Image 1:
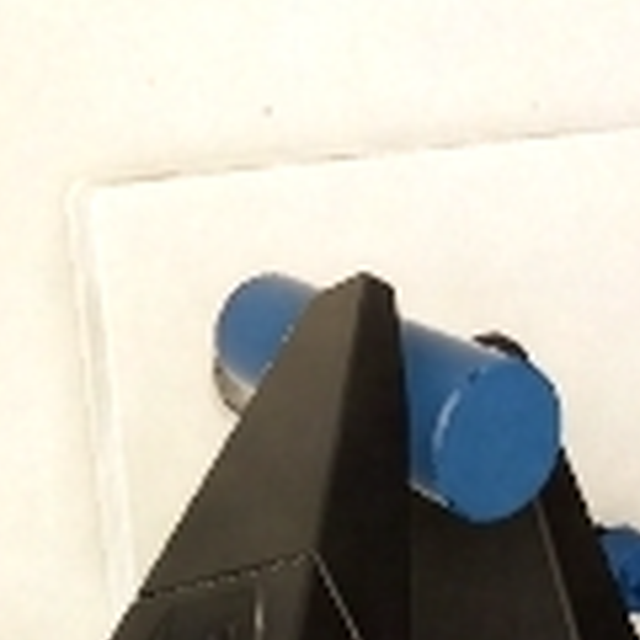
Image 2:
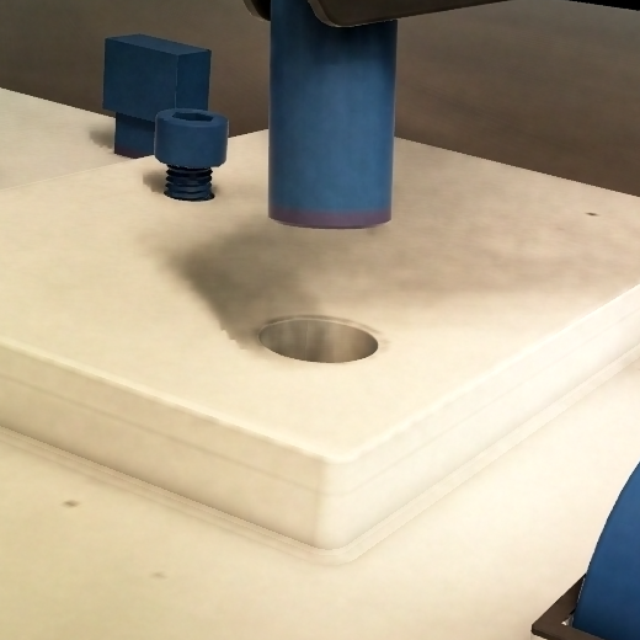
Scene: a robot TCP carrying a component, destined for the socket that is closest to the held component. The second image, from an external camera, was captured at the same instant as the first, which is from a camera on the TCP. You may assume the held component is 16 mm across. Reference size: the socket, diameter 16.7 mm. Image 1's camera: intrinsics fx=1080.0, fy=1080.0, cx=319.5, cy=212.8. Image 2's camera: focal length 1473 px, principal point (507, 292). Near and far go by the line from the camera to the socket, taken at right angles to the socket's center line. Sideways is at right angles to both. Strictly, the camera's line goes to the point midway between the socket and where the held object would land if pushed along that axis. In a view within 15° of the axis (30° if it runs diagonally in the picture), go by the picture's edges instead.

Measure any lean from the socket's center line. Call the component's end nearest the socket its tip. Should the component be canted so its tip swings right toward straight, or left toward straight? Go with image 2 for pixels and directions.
Left

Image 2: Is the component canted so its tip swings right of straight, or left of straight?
Right

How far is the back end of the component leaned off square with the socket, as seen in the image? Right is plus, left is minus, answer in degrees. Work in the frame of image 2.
-3.8°

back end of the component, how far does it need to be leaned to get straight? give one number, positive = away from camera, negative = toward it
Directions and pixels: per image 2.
-8.2°

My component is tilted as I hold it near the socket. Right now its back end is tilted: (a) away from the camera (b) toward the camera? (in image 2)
a

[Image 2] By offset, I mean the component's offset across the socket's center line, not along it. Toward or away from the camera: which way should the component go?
Away from the camera

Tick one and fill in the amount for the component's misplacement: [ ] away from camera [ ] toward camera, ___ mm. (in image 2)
Toward camera, 12.2 mm
